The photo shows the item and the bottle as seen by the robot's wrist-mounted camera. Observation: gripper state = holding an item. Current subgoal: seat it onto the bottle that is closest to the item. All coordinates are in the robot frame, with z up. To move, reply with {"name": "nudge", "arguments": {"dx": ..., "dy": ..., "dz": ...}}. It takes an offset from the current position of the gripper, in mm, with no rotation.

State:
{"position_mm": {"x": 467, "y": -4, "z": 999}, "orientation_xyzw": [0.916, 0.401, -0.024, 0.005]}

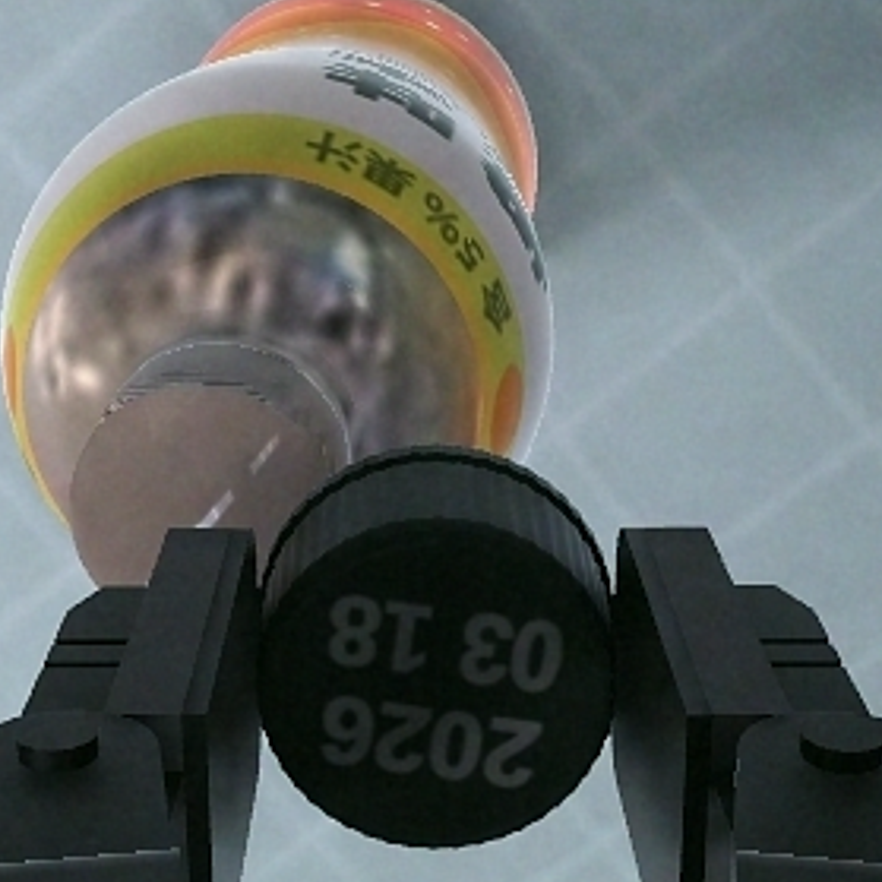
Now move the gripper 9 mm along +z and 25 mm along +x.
{"name": "nudge", "arguments": {"dx": 25, "dy": 0, "dz": 9}}
